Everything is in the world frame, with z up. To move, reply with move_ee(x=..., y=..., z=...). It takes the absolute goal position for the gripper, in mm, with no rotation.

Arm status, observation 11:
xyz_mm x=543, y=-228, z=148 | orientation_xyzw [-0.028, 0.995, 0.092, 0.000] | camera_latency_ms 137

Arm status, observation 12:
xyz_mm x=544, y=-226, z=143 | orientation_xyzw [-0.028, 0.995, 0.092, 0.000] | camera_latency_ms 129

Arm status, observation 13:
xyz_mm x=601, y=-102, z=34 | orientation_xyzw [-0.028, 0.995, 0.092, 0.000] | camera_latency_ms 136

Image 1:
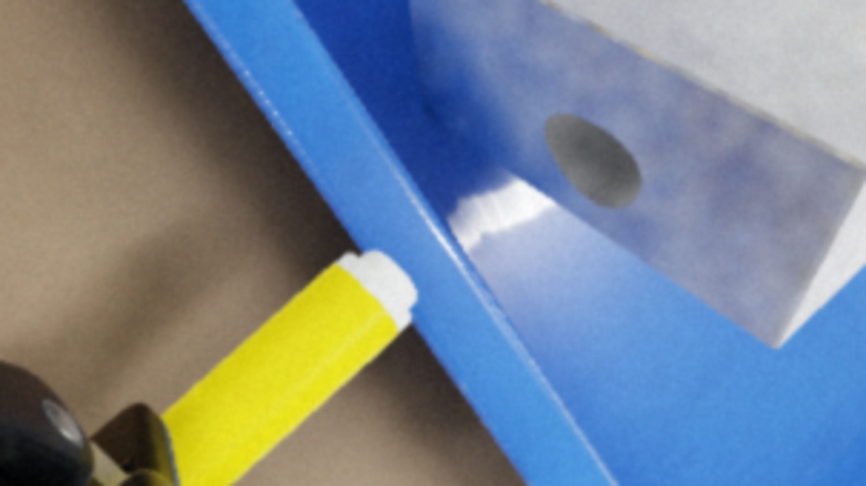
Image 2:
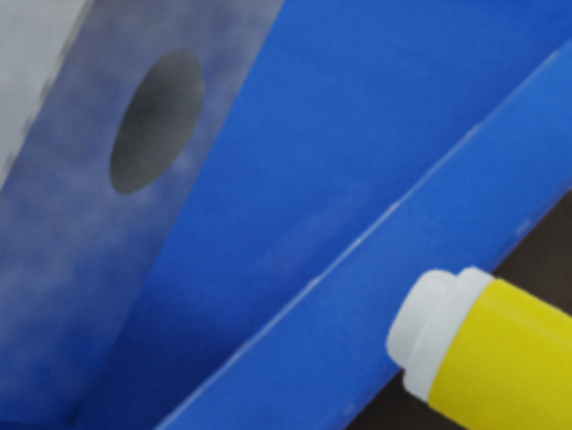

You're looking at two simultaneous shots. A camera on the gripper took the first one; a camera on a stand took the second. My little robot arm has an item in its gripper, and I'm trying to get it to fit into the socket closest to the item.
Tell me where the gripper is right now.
x=601, y=-102, z=34

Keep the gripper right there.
move_ee(x=601, y=-102, z=34)

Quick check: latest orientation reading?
[-0.028, 0.995, 0.092, 0.000]

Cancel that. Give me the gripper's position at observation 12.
x=544, y=-226, z=143
